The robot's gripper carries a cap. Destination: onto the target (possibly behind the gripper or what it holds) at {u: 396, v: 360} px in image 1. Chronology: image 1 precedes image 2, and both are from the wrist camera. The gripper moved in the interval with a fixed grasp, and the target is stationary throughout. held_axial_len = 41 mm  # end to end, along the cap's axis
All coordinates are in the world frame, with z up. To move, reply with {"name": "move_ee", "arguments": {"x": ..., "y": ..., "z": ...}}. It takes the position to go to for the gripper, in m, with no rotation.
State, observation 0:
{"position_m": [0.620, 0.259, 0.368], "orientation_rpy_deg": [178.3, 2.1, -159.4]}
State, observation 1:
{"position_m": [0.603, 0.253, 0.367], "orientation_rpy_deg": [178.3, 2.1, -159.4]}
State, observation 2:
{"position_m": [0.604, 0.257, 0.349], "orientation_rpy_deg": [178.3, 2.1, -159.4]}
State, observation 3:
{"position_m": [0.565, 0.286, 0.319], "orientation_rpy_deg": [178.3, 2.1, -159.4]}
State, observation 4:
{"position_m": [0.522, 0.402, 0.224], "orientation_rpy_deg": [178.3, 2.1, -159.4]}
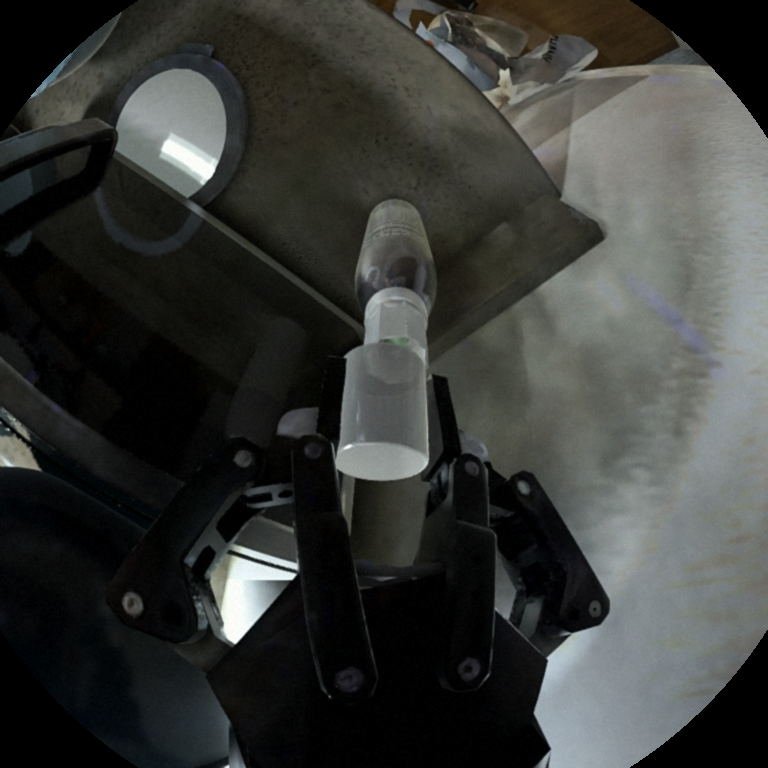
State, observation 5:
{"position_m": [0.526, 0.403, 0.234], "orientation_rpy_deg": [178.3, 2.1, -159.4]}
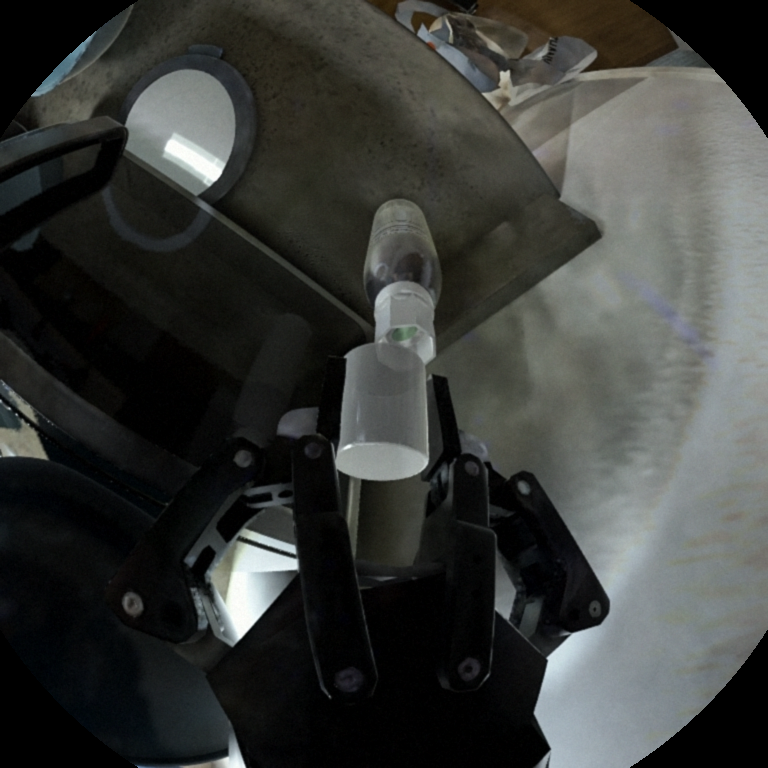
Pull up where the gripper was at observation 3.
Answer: [0.565, 0.286, 0.319]
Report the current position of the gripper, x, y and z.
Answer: [0.526, 0.403, 0.234]
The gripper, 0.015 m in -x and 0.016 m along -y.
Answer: {"name": "move_ee", "arguments": {"x": 0.511, "y": 0.387, "z": 0.234}}
